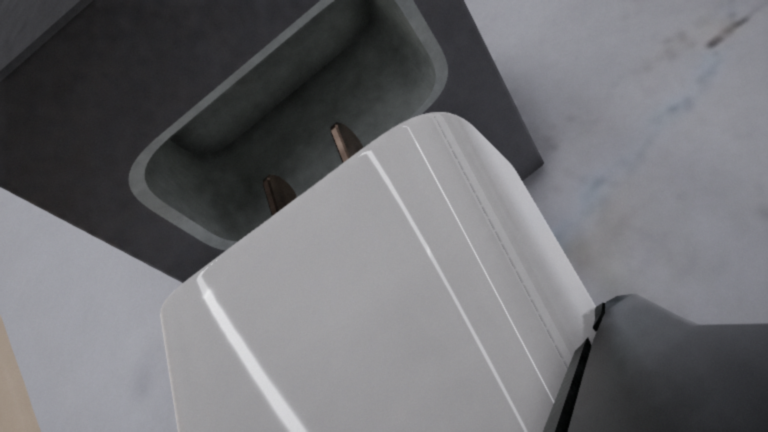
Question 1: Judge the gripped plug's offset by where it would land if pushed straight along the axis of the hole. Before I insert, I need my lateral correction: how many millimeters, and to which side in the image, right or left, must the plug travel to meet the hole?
0.9 mm, right

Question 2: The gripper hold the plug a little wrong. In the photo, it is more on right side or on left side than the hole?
Left side

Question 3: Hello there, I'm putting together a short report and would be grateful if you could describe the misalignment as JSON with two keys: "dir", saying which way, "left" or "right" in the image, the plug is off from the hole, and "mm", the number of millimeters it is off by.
{"dir": "left", "mm": 0.9}

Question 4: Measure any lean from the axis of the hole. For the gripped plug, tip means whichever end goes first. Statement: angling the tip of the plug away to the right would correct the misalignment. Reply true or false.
false

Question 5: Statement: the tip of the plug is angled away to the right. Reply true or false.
true

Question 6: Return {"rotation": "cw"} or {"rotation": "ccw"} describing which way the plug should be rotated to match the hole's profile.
{"rotation": "cw"}

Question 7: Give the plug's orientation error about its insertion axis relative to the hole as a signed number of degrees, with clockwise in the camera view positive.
-8°

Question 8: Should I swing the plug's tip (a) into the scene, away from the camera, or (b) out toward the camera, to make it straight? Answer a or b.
a

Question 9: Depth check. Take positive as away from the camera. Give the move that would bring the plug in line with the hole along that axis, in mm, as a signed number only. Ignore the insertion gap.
+7.0
